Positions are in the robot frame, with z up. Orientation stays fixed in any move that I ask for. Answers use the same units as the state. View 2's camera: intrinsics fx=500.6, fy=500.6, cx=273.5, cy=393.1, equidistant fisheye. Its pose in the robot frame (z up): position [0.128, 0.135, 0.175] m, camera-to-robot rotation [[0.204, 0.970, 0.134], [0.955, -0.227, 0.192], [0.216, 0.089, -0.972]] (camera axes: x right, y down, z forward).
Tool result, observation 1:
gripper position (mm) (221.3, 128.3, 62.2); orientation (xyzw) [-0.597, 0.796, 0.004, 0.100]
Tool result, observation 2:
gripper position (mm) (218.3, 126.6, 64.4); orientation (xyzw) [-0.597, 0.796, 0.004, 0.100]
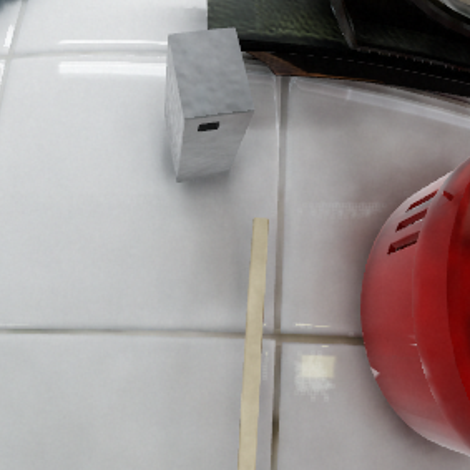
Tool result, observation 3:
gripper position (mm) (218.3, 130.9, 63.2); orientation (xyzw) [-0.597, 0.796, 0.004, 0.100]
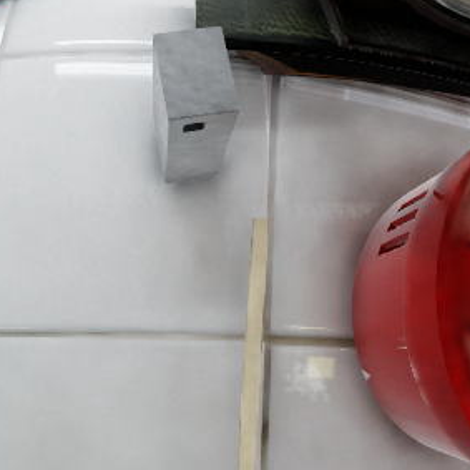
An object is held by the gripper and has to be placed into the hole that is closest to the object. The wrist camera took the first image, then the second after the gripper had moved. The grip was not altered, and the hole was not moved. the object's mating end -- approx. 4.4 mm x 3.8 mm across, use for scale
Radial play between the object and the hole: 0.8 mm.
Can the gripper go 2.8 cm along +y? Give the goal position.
(218.3, 158.9, 63.2)
